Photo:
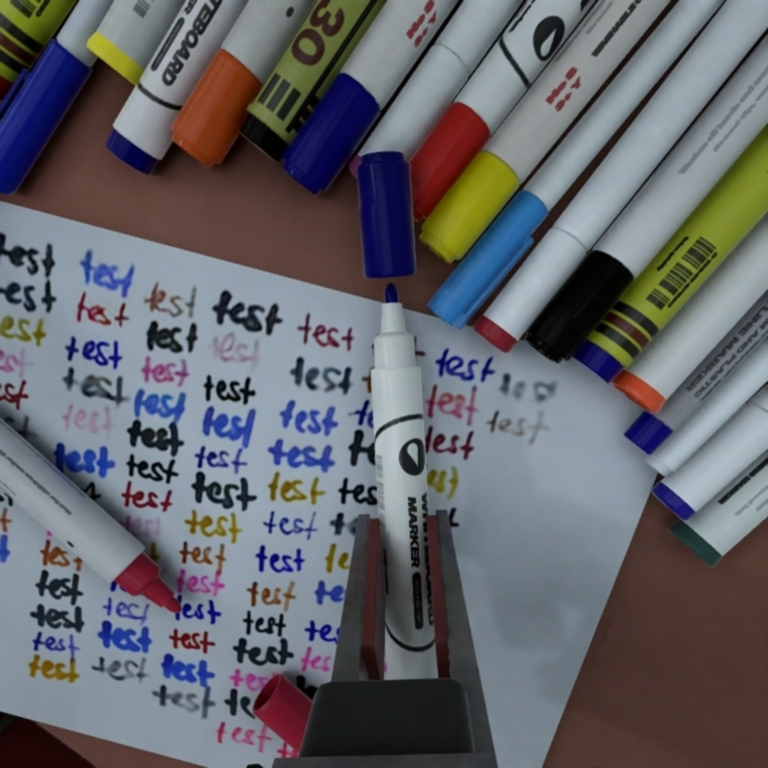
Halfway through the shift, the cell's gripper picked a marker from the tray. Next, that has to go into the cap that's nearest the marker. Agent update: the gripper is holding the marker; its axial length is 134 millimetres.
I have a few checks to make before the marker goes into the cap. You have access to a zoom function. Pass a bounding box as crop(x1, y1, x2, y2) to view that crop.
crop(310, 260, 430, 380)
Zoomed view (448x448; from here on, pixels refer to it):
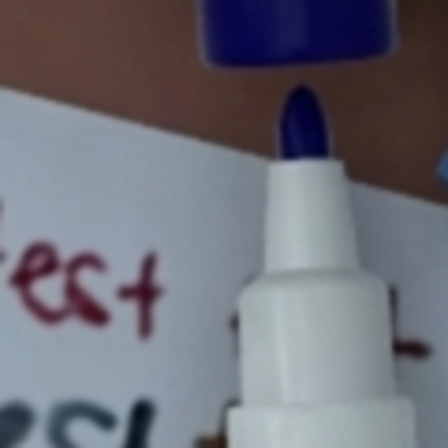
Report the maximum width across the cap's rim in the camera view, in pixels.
160 px
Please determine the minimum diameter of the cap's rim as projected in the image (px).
10 px
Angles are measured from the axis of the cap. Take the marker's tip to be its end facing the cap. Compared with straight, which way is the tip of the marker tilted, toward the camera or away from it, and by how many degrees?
Away from the camera, 14°
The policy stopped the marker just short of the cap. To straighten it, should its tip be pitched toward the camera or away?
Its tip should be pitched toward the camera.
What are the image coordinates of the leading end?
(301, 83)
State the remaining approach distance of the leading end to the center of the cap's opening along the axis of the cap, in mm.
2.0 mm
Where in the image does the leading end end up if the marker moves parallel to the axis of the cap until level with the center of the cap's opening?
(299, 58)
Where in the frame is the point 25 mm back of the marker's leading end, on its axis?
(317, 380)
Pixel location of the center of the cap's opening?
(299, 58)
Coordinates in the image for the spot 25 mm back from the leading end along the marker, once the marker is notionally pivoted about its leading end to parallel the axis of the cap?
(319, 372)
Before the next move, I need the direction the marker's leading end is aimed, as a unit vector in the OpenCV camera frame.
[-0.06, -1.00, -0.03]
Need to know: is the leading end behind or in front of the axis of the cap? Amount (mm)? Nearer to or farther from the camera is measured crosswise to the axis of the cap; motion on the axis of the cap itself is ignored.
Hard to tell from this view: probably between 5.0 mm in front and 16.0 mm behind. I'd look again from closer, or from another side.
